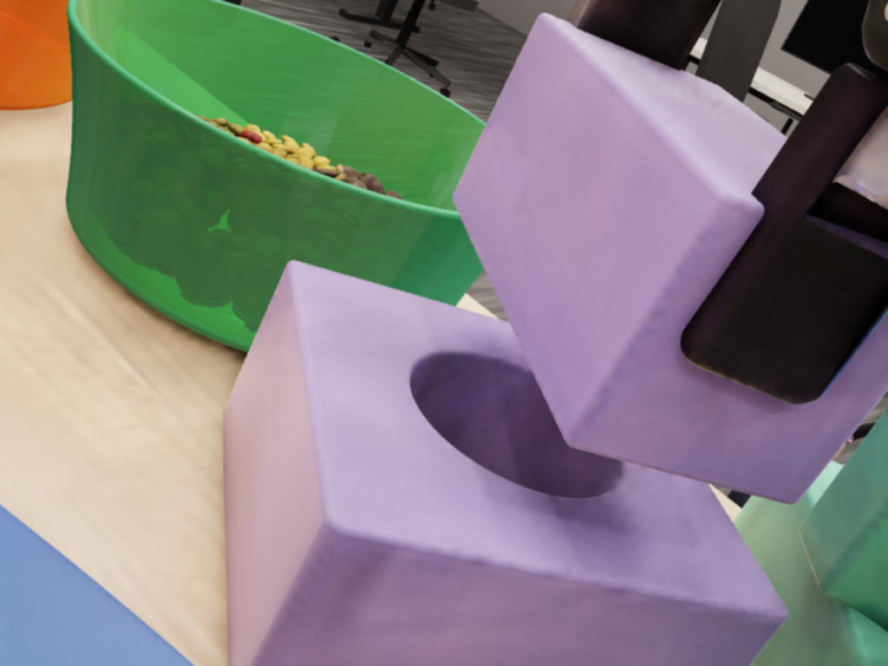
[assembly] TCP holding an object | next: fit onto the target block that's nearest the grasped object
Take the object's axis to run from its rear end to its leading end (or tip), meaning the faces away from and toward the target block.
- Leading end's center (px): [598, 331]
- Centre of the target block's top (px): [516, 418]
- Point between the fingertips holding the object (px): [611, 276]
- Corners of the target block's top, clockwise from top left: [287, 252], [627, 355], [798, 622], [326, 525]
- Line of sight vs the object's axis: 69 degrees
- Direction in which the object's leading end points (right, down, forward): [-0.41, 0.81, 0.42]
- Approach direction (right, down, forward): [-0.40, 0.82, 0.41]
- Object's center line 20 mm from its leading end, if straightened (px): [658, 226]
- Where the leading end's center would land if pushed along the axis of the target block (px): [544, 427]

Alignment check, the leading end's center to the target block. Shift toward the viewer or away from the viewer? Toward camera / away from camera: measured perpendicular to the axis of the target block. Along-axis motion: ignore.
Toward

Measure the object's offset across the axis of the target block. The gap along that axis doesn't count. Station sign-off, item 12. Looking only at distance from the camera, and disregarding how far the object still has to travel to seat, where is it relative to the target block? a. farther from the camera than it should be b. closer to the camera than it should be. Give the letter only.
a

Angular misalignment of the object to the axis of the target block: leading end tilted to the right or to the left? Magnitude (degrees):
1 degree left

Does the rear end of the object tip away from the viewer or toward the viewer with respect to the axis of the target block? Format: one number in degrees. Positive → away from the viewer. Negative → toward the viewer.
-1

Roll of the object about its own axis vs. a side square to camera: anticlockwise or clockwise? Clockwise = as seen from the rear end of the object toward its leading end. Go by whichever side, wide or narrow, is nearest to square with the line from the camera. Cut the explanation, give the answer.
Anticlockwise

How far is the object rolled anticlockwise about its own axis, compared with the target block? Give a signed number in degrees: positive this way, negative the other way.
0
